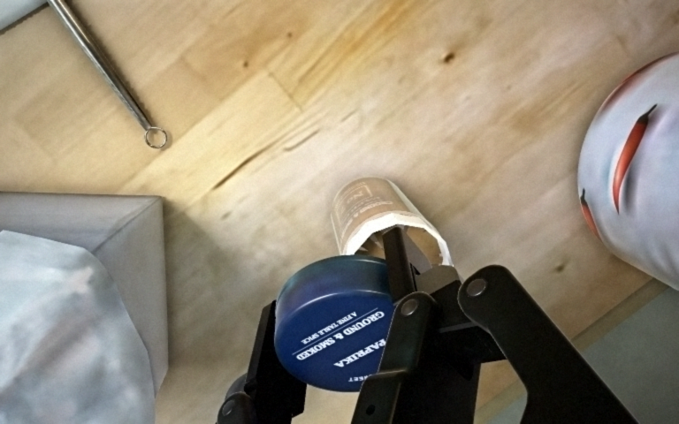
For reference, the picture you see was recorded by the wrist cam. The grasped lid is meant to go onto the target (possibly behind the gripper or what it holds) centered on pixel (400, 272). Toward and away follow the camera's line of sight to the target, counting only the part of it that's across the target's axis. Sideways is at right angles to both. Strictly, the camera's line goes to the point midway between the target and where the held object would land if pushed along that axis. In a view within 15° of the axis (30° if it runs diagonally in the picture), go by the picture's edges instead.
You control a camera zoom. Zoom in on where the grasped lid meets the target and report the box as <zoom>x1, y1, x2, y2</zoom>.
<zoom>180, 14, 590, 424</zoom>
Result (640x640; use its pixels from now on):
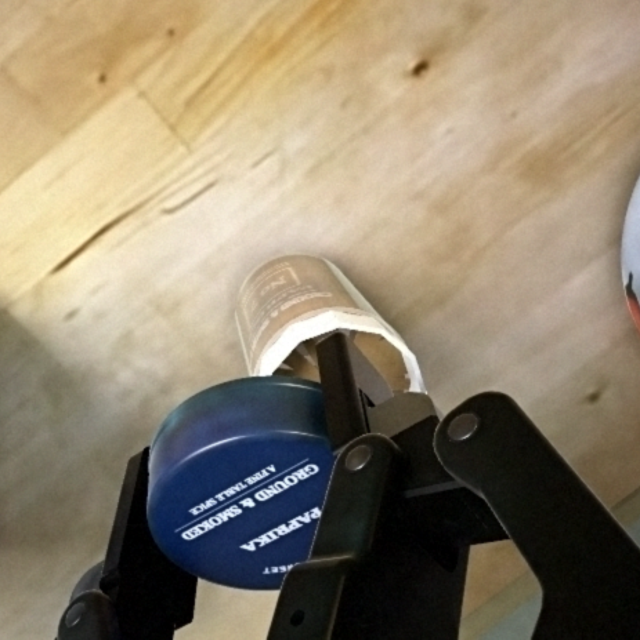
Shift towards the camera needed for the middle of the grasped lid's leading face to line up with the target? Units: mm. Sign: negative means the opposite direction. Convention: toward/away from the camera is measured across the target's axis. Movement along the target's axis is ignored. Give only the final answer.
-10.2
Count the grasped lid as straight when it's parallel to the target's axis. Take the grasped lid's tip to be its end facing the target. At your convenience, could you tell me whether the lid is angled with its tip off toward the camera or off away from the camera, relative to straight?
Toward
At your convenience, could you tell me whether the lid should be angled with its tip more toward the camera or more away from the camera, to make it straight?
Away
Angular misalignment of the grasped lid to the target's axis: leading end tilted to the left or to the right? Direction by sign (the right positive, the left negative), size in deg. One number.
11
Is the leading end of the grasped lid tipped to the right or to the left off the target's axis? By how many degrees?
11° right
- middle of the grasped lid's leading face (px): (266, 462)
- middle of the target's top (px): (343, 403)
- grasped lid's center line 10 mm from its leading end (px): (268, 497)
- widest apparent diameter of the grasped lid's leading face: 234 px
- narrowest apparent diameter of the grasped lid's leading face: 160 px
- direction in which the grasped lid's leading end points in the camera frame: [-0.03, -0.60, 0.80]
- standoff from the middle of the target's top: 38.7 mm
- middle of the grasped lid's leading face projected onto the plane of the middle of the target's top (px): (251, 401)
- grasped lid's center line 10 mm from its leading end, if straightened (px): (271, 482)
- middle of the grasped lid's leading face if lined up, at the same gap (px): (376, 464)
